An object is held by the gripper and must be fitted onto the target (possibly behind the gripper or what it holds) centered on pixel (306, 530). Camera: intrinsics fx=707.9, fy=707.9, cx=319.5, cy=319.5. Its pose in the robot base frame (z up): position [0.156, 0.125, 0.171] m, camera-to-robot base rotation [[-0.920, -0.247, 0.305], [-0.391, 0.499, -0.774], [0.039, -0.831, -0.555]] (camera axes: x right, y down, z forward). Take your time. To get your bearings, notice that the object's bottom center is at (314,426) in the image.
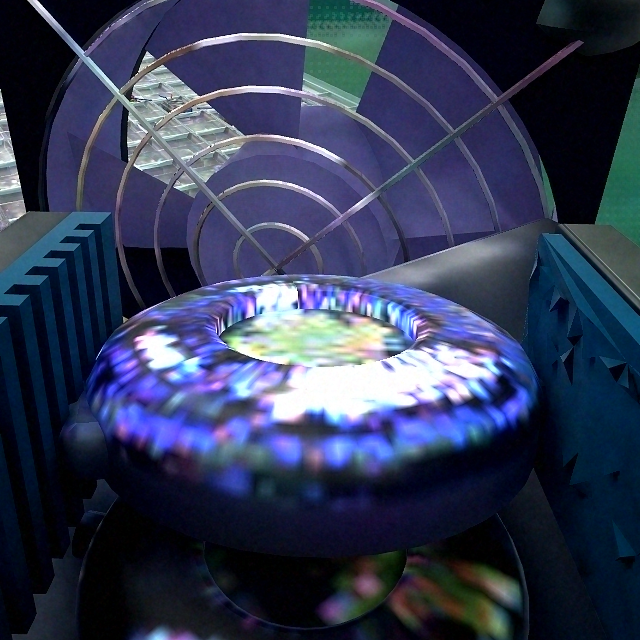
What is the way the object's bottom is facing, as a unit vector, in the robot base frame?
[-0.09, 0.20, -0.98]
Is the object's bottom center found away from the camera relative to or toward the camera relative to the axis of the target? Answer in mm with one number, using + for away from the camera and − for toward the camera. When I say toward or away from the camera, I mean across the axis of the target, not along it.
9.7
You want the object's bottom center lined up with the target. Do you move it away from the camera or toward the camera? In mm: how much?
9.7 mm toward
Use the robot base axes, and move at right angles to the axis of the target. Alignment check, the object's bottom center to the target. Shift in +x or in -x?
-x
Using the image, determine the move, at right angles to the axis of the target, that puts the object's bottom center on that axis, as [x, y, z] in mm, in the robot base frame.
[-3.3, 9.1, 0.0]
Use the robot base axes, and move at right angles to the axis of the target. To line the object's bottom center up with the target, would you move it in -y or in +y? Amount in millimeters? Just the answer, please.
9.1 mm +y
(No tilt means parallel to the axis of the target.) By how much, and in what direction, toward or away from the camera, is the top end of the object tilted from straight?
13° away from the camera
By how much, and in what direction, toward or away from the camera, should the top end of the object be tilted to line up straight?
13° toward the camera
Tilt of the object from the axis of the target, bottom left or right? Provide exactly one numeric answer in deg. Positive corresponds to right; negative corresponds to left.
1
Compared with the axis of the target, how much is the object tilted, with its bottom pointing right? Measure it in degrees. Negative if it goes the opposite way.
1
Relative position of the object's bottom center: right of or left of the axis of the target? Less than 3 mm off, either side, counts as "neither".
neither
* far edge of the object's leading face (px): (318,343)
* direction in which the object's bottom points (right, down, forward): [-0.03, 0.93, 0.36]
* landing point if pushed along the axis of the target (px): (312,460)
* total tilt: 13°
